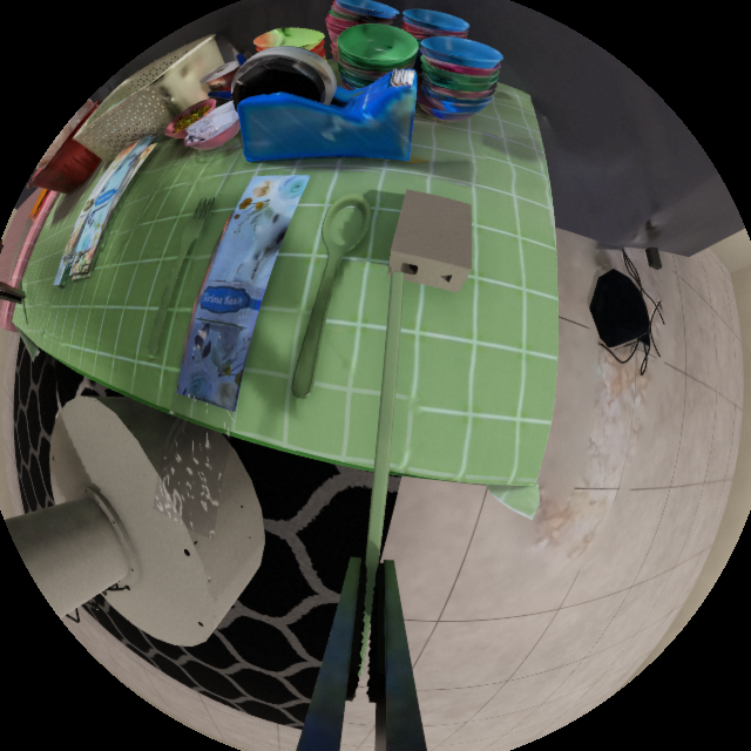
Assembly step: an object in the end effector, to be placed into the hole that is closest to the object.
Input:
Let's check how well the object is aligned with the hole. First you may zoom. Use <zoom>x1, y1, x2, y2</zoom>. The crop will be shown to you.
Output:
<zoom>340, 210, 460, 330</zoom>
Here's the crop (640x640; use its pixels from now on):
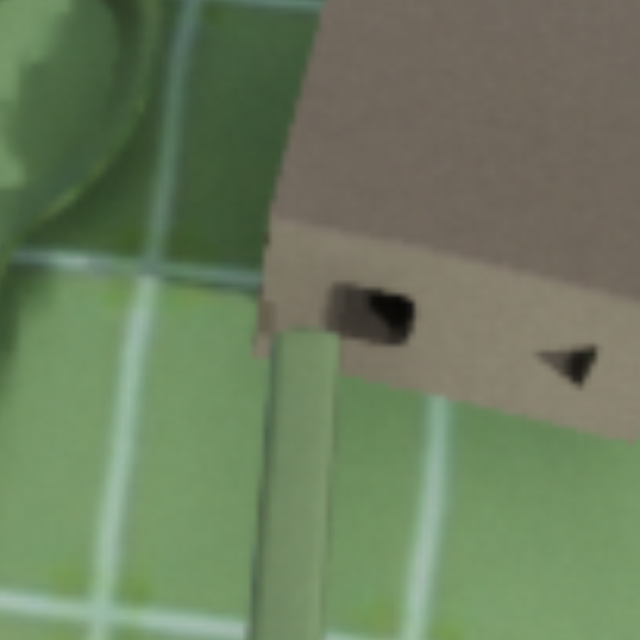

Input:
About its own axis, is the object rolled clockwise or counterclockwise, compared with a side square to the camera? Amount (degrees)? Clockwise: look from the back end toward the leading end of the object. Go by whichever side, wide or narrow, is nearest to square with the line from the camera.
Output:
Unclear from this view: somewhere between 12 deg clockwise and 23 deg counterclockwise. I'd look again from closer, or from another side.

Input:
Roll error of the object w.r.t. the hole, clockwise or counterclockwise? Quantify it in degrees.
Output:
Can't tell exactly from this view: somewhere between 0 deg and 36 deg counterclockwise. A closer look or another angle would help.

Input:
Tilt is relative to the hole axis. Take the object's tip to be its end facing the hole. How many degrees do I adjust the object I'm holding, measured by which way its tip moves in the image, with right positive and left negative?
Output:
6°

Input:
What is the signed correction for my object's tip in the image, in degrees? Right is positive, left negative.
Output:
6°

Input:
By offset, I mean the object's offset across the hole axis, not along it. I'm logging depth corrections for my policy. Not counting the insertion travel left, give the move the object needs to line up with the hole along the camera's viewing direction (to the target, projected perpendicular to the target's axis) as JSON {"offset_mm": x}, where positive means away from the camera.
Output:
{"offset_mm": 3.5}
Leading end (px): (307, 344)
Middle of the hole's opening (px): (367, 315)
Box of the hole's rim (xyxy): [320, 284, 415, 345]
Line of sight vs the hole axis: 50 deg
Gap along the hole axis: 8.2 mm
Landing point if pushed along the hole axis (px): (320, 283)
